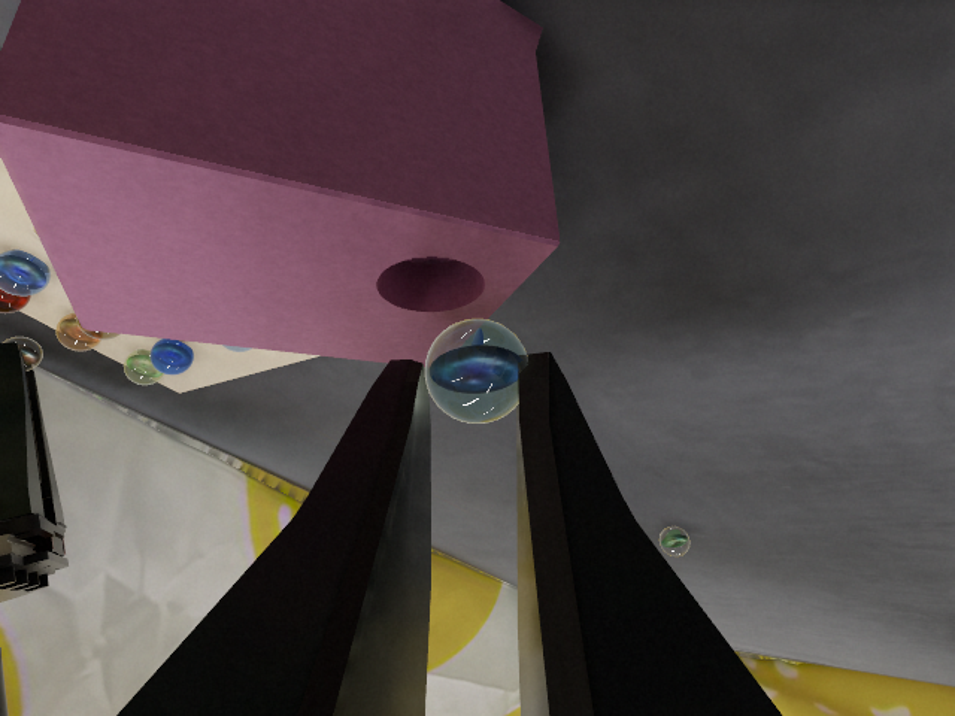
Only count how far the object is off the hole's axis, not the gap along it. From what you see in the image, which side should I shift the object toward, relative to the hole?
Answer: The left
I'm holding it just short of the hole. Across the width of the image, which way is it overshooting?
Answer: To the right.
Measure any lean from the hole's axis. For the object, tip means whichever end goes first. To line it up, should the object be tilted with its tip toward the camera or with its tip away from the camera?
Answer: Tilt it 9° with its tip toward the camera.
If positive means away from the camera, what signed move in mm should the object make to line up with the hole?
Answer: -4 mm
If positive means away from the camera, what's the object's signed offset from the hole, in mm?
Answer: +4 mm
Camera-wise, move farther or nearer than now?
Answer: Nearer
